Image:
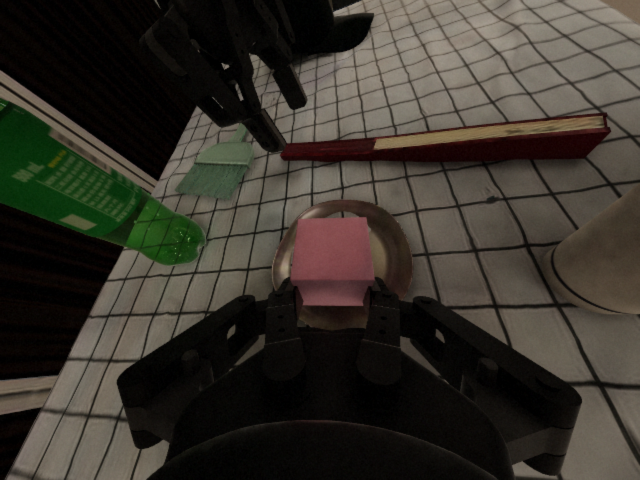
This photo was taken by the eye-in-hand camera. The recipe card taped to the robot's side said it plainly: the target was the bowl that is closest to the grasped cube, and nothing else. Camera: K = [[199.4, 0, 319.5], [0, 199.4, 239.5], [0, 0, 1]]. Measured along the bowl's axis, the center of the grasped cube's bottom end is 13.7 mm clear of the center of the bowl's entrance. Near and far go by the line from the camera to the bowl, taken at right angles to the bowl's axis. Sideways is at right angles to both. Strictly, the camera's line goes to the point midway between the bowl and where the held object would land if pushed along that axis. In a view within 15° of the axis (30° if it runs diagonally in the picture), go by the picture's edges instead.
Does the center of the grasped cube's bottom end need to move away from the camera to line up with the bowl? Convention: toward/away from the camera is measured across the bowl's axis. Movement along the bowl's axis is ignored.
yes

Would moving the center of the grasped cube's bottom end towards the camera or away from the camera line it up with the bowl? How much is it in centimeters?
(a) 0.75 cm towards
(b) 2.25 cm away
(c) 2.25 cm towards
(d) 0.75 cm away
b

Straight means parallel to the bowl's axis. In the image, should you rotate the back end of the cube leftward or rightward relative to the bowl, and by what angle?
Leftward, 14°

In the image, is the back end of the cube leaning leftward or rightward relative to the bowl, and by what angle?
Rightward, 14°
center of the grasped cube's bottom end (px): [332, 276]
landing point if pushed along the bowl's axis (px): [335, 281]
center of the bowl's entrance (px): [335, 255]

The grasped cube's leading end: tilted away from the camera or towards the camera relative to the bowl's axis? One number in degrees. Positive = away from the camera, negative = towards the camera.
-2

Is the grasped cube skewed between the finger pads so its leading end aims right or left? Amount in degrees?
0°
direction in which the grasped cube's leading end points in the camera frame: [0.06, 0.58, 0.81]
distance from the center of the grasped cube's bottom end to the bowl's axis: 2.56 cm
